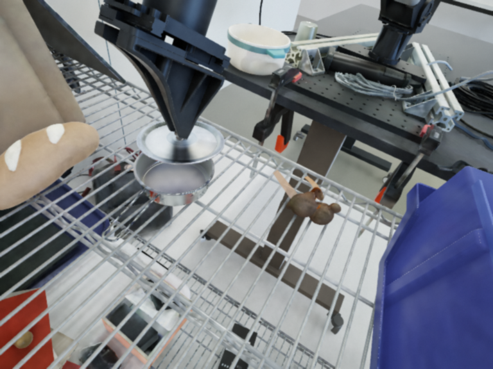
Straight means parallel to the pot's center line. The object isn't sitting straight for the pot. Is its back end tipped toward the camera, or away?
Away
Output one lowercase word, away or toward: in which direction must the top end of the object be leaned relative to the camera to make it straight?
toward
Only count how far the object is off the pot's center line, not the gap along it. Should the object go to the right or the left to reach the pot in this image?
The left
